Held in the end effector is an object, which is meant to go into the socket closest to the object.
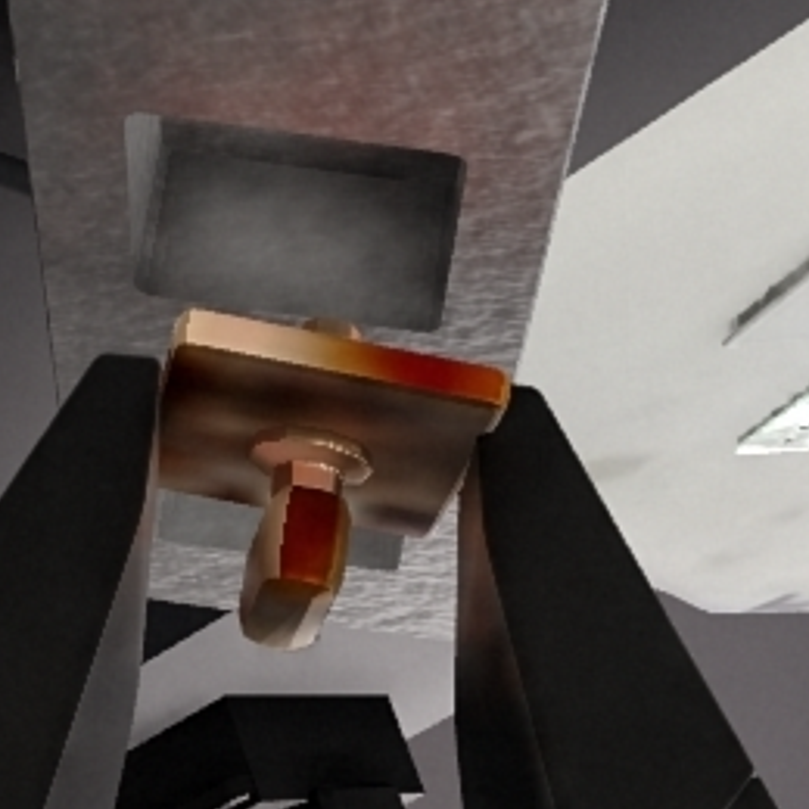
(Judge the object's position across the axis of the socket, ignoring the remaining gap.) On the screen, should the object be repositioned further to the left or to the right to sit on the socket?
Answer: It should be repositioned further to the left.
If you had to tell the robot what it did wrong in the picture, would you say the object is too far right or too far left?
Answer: I'd say it's too far right.
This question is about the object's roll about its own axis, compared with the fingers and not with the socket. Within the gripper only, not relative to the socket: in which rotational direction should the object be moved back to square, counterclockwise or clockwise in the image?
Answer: Counterclockwise
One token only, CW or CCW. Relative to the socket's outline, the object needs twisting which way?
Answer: CCW
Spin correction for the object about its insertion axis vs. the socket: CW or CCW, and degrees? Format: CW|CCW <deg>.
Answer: CCW 7
